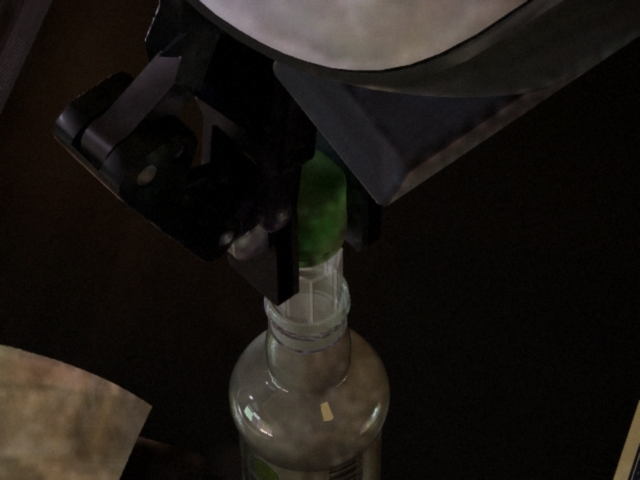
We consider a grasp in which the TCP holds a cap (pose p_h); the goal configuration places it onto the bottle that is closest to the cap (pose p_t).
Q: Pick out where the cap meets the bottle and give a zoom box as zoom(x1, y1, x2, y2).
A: zoom(220, 170, 400, 350)
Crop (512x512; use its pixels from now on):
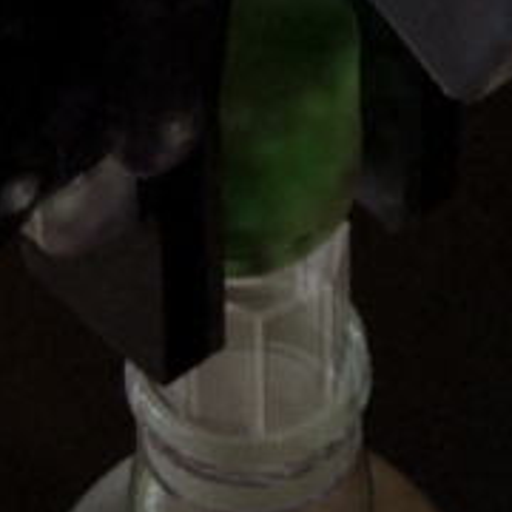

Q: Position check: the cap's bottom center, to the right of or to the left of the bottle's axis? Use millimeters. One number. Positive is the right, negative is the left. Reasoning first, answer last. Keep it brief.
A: Bottom at [228, 177], bottle at [244, 239]
Gap along the axis ≈ 8.3 mm
Pushed straight on, it lands at [229, 230]
Its miss has a component of 15.0 px to the left
Scale that way ≈ 10.2 px/mm
Offset = 15.0 / 10.2 = 1.5 mm
Final answer: -1.5

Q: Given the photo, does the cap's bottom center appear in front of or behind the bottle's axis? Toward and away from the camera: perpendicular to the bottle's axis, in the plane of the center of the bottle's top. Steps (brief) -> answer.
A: Bottom at [228, 177], bottle at [244, 239]
Gap along the axis ≈ 8.3 mm
Pushed straight on, it lands at [229, 230]
Its miss has a component of 9.7 px away from the viewer
Scale that way ≈ 8.04 px/mm
Offset = 9.7 / 8.04 = 1.2 mm
Final answer: behind

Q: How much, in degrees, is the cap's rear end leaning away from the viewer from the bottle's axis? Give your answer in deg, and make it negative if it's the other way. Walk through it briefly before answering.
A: If it were straight, the cap would be seen about 38° from end-on
It's seen about 38° from end-on
Its rear end leans 38 - 38 = 0°
Final answer: 0
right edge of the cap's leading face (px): [356, 175]
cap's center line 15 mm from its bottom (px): [226, 81]
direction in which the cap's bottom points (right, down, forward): [0.00, 0.61, 0.79]
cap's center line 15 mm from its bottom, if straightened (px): [225, 79]
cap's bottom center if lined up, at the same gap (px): [243, 187]
